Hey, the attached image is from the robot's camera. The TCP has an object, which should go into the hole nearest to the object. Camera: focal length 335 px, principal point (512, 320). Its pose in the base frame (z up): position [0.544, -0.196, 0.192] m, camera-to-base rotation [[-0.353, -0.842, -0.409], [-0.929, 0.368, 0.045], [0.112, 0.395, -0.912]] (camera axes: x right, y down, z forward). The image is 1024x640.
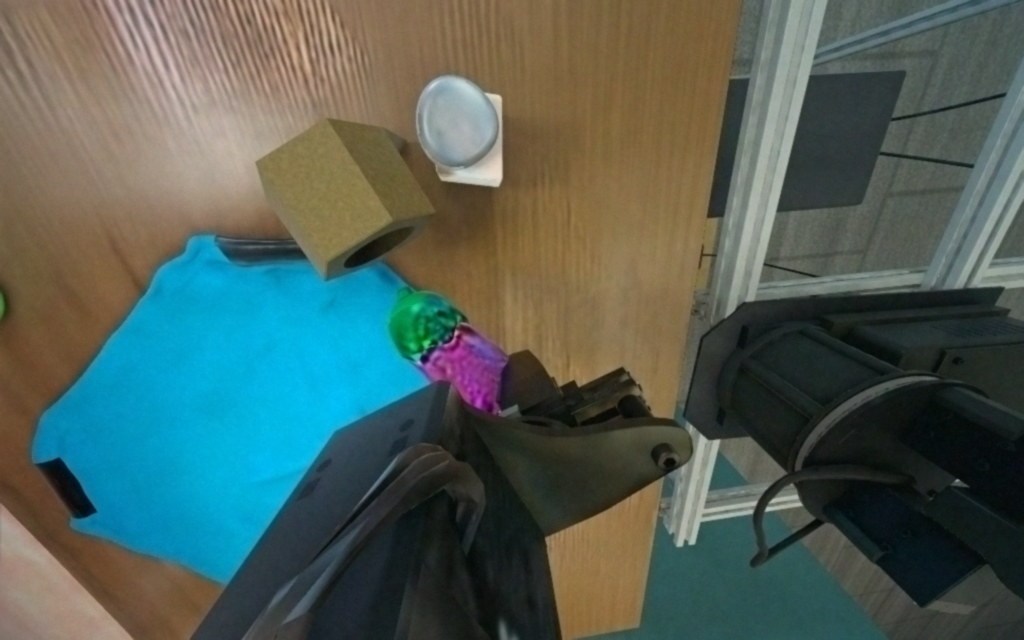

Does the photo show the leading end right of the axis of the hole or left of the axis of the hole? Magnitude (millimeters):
Left, 2.2 mm
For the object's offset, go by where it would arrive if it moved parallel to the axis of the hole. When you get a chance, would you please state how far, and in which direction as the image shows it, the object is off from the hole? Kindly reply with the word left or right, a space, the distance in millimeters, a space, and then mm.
left 2.2 mm
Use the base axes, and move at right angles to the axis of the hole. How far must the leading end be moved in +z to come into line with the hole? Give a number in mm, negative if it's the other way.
-5.6
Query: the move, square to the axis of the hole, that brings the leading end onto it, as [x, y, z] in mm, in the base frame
[-1.3, -0.6, -5.6]
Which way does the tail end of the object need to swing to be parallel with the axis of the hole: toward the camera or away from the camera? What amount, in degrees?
Toward, 1°
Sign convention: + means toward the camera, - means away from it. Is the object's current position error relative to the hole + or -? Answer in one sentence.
The error is +.
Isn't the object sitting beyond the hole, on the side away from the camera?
No
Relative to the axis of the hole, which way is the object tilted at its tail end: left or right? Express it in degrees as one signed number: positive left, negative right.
0
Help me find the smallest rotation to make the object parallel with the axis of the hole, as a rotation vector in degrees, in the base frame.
[0, 1, 0]
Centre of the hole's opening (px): (380, 247)
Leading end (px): (400, 287)
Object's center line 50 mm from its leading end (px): (474, 397)
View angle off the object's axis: 85°
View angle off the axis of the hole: 78°
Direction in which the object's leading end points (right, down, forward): [-0.52, -0.84, -0.16]
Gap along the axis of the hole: 16.9 mm
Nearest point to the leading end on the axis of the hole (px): (406, 285)
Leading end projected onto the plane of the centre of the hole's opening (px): (373, 247)
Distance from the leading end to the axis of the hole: 5.8 mm
